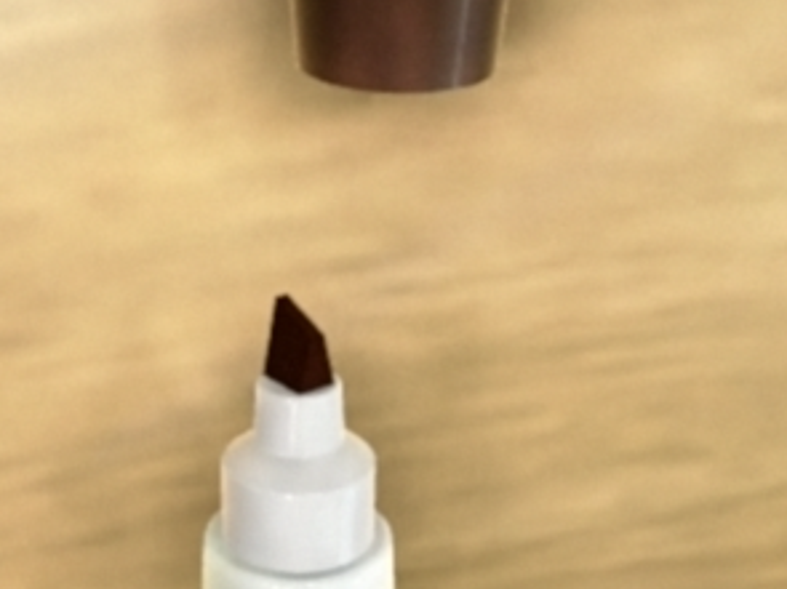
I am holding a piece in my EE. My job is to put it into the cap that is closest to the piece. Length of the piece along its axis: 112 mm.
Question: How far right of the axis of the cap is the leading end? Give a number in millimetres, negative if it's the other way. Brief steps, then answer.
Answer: Leading end at (295, 301), cap at (396, 63)
Gap along the axis ≈ 16.5 mm
Pushed straight in, it lands at (295, 98)
Its miss has a component of 100.5 px left
Scale that way ≈ 13.65 px/mm
Offset = 100.5 / 13.65 = 7.4 mm
Final answer: -7.4
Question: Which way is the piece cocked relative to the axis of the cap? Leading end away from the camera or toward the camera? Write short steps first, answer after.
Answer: Leading end at (295, 301)
20 mm back along its center line: (294, 523)
If it were straight, that would be at (297, 511)
The difference has a component of 13.8 px toward the camera
At about 7.04 px/mm, that's 13.8 / 7.04 = 2.0 mm
Its back end leans asin(2.0 / 20) = 6° that way, so its leading end points away from the camera
Final answer: Away
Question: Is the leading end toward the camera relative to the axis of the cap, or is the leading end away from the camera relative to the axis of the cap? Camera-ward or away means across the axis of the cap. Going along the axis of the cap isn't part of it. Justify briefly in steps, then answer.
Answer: Leading end at (295, 301), cap at (396, 63)
Gap along the axis ≈ 16.5 mm
Pushed straight in, it lands at (295, 98)
Its miss has a component of 36.0 px toward the camera
Scale that way ≈ 4.06 px/mm
Offset = 36.0 / 4.06 = 8.9 mm
Final answer: Toward
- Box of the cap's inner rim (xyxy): [304, 39, 487, 91]
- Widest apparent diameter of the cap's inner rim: 183 px
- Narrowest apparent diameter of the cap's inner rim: 52 px
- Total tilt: 6 degrees
